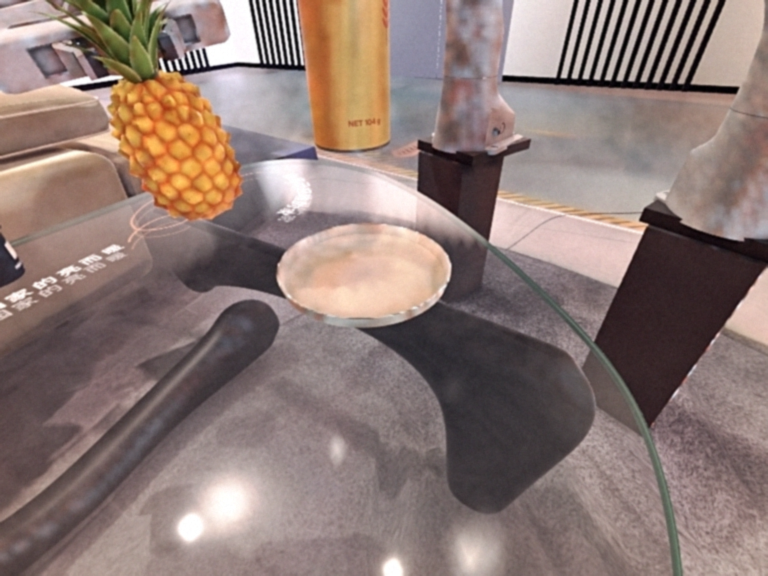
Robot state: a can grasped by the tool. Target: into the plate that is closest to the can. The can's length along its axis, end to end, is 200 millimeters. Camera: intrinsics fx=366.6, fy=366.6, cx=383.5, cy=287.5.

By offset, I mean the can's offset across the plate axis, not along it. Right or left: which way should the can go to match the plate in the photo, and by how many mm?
Right, 4.0 mm
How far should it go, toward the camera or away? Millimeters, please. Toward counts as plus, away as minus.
-13.6 mm
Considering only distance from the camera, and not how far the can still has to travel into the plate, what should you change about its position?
Move it farther from the camera
